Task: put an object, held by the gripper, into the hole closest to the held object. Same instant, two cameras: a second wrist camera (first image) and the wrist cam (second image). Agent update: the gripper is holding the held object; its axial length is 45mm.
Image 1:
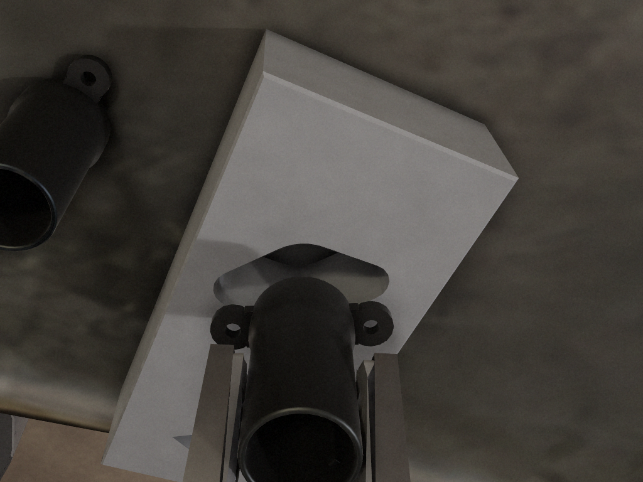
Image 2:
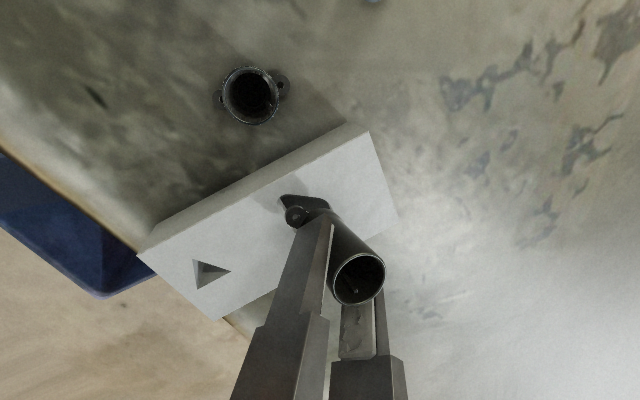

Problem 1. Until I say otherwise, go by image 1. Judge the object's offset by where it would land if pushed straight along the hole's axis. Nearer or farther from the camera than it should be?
nearer
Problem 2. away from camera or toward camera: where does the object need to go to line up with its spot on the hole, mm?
away from camera, 2.1 mm
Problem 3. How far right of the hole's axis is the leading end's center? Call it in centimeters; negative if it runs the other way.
-0.02
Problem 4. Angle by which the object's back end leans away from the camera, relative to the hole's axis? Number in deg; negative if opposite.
-9.8
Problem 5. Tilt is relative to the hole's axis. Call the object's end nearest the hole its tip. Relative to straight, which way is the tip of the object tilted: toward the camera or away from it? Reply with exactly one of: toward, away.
away
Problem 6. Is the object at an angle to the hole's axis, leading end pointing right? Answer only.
yes
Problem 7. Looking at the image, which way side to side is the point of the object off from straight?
Right
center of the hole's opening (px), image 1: (301, 286)
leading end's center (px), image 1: (302, 322)
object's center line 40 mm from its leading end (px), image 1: (300, 440)
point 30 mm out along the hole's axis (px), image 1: (305, 370)
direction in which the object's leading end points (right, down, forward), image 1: [-0.02, -0.41, 0.91]
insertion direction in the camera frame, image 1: [-0.05, -0.55, 0.83]
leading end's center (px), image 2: (319, 230)
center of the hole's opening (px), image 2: (311, 217)
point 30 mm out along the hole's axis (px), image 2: (323, 249)
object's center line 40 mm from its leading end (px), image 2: (354, 273)
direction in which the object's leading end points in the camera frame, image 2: [-0.31, -0.28, 0.91]
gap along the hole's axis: 1.64 cm
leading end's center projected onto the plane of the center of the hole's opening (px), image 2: (313, 214)
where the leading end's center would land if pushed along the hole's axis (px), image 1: (300, 279)
